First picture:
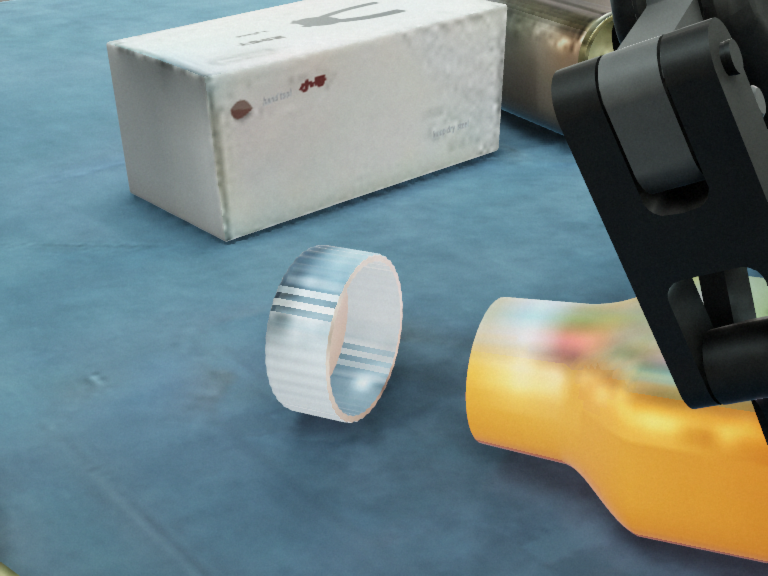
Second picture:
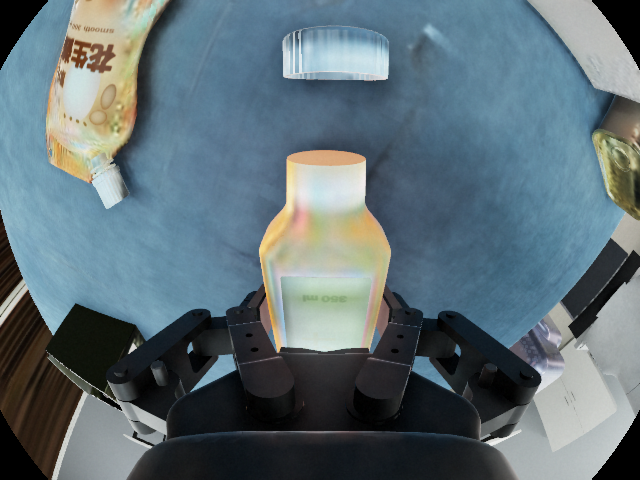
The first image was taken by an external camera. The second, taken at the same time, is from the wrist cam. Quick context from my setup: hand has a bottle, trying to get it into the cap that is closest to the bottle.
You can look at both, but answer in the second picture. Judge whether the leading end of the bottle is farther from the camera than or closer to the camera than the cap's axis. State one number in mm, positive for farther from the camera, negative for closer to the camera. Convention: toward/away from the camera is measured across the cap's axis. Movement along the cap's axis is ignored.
-0.4

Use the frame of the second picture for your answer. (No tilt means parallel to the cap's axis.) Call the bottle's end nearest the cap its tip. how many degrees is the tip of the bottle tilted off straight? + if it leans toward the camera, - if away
-2°

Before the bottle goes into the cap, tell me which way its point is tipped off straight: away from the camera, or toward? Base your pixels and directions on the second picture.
Away

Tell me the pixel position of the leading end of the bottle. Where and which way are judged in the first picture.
(495, 370)

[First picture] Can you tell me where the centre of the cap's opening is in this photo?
(366, 338)

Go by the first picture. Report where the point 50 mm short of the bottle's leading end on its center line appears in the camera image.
(719, 406)

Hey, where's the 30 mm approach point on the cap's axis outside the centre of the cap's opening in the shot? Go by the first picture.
(484, 361)

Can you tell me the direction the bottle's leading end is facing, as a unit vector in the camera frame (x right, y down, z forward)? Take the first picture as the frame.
[-0.89, -0.12, 0.43]

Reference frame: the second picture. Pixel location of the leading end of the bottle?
(326, 156)

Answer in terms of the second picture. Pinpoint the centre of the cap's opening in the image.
(335, 76)

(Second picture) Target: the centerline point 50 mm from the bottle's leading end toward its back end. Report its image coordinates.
(324, 256)

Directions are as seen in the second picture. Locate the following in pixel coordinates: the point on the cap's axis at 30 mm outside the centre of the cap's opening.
(335, 147)

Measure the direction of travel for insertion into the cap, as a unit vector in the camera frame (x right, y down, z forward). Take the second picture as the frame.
[0.00, -0.84, -0.54]

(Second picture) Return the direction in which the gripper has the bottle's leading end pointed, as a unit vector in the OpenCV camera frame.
[0.00, -0.86, -0.51]

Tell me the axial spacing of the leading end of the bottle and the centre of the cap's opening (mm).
34.0 mm

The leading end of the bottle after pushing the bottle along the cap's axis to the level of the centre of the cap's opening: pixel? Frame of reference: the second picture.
(326, 76)

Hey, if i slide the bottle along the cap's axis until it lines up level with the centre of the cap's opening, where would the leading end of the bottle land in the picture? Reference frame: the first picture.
(359, 343)

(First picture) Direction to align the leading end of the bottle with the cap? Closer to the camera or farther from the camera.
farther

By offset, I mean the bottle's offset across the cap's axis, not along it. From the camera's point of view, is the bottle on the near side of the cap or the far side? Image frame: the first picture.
The near side.
